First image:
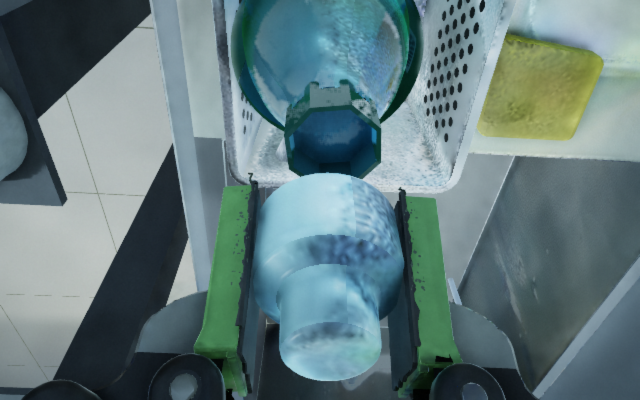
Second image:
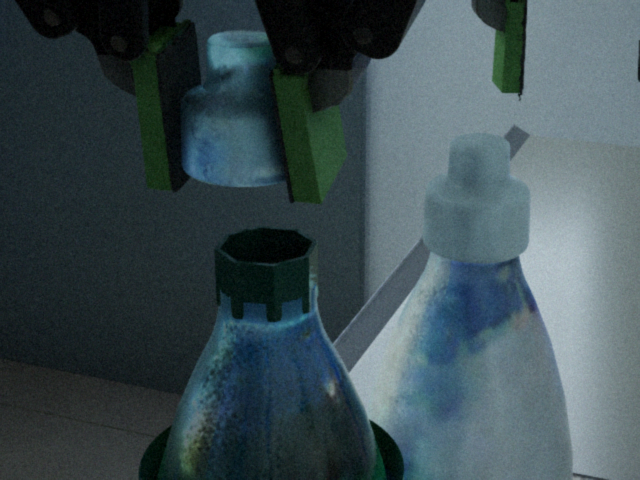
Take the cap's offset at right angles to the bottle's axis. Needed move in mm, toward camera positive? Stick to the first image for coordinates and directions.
7 mm

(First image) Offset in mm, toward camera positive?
-7 mm

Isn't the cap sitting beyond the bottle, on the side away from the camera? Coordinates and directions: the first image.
Yes

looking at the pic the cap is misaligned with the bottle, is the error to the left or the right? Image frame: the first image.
to the left
